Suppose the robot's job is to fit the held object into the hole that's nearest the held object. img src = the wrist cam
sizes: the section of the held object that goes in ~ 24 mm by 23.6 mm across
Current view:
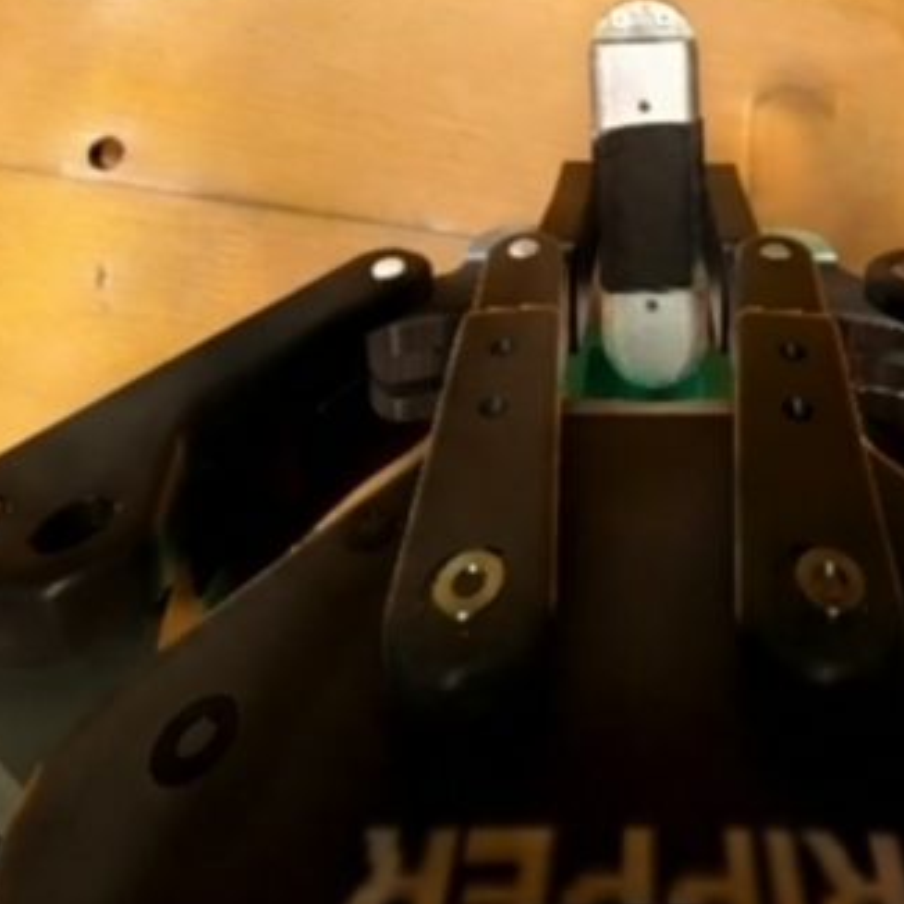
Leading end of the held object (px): (656, 361)
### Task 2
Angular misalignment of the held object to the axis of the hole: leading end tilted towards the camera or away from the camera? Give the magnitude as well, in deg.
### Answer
10° towards
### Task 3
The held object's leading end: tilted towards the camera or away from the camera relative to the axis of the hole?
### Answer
Towards
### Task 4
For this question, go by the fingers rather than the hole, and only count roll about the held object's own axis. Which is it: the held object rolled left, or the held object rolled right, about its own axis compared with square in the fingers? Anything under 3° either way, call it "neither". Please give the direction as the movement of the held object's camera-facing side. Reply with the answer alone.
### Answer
neither
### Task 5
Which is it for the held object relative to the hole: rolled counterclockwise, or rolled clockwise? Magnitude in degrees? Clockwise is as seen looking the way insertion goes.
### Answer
1° clockwise
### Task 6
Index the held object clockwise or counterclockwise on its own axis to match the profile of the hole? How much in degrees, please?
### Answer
1° counterclockwise
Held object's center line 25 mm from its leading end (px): (652, 262)
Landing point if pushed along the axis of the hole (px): (653, 372)
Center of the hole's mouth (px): (644, 403)
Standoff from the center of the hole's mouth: 0.004 m
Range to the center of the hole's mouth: 18.3 cm
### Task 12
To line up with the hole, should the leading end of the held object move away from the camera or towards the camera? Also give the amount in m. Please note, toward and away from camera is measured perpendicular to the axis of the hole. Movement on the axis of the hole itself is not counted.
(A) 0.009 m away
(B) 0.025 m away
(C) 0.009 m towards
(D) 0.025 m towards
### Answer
C
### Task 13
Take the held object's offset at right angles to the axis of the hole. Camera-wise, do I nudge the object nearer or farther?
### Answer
nearer
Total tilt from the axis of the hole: 17°
